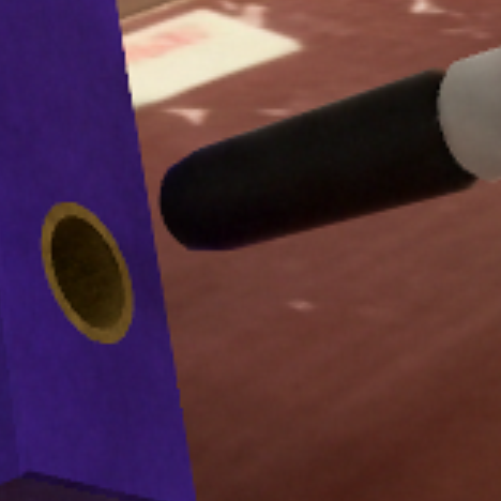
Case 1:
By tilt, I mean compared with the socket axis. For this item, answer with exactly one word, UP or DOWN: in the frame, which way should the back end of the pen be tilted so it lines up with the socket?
UP

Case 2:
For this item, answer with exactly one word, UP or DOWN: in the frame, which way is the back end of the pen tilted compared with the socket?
DOWN

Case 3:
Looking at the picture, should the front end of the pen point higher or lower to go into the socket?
lower

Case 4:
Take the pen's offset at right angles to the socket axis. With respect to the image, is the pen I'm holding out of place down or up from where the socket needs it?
up

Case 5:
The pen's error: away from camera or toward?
Away from the camera.

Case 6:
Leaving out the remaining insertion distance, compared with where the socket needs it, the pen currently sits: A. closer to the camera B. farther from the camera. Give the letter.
B

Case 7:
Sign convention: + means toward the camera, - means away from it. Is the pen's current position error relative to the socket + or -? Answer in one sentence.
The error is -.

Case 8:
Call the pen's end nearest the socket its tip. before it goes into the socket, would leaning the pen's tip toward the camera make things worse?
no

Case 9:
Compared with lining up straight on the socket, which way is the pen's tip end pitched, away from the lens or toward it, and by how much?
Away from the lens, 6°
